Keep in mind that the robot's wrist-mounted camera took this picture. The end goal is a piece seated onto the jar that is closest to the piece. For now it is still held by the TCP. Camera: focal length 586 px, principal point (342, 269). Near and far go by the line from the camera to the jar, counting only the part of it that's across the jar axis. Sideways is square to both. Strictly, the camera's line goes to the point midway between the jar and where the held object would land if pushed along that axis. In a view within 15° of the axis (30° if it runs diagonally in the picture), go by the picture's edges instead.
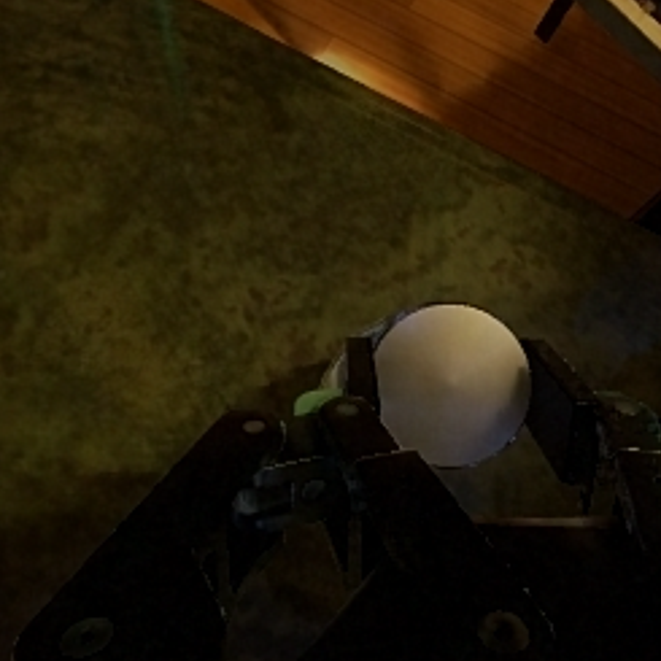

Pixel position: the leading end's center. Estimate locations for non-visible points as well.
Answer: (441, 380)
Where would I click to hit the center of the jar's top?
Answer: (405, 378)
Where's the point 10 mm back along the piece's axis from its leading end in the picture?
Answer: (448, 383)
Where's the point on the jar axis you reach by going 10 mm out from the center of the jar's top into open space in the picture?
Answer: (413, 374)
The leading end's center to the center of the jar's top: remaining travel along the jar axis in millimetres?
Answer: Hard to tell from nearly end-on: about 0 to 10 mm. A look from the side would help.
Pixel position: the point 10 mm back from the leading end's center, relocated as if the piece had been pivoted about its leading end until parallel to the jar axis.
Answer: (452, 375)
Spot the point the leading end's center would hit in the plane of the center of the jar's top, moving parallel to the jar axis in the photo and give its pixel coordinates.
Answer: (435, 382)
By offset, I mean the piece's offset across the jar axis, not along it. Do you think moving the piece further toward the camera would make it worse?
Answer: No
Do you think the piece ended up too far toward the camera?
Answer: No
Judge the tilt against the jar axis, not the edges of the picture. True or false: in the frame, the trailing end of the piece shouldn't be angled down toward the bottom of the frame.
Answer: True
